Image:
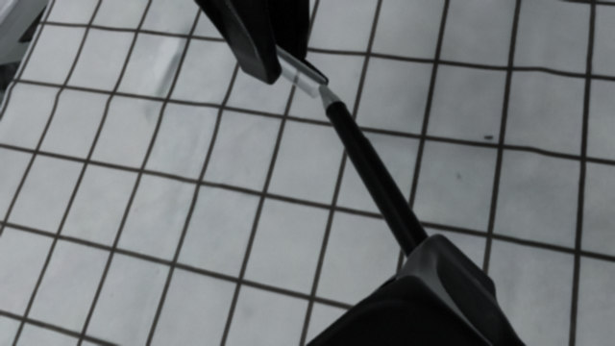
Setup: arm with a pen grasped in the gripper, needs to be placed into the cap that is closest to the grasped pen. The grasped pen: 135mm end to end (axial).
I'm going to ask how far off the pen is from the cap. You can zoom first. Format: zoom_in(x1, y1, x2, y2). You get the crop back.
zoom_in(280, 30, 390, 140)
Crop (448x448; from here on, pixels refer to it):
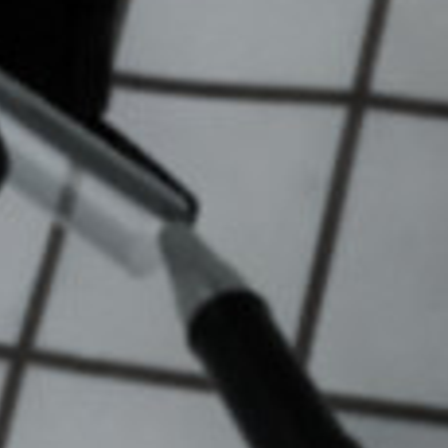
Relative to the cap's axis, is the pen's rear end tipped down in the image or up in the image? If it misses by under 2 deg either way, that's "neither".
down
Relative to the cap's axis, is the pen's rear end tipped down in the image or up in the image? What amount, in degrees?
16 deg down
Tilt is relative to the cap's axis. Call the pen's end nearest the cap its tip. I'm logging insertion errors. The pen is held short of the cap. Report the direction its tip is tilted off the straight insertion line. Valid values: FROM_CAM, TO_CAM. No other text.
FROM_CAM
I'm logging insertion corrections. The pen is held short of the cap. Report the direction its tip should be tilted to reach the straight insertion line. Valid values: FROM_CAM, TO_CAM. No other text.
TO_CAM
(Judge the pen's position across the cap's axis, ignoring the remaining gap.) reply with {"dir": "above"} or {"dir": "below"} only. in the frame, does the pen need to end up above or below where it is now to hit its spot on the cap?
{"dir": "below"}
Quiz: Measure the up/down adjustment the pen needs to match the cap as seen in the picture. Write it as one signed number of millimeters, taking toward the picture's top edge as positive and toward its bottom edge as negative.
-1 mm
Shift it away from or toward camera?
Away
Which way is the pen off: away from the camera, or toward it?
toward
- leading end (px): (172, 233)
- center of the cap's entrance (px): (159, 239)
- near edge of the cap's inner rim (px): (142, 227)
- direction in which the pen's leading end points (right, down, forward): [-0.32, -0.69, 0.64]
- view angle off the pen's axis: 41 deg
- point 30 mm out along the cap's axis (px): (380, 396)
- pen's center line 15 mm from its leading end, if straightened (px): (285, 312)
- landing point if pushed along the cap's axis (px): (144, 213)
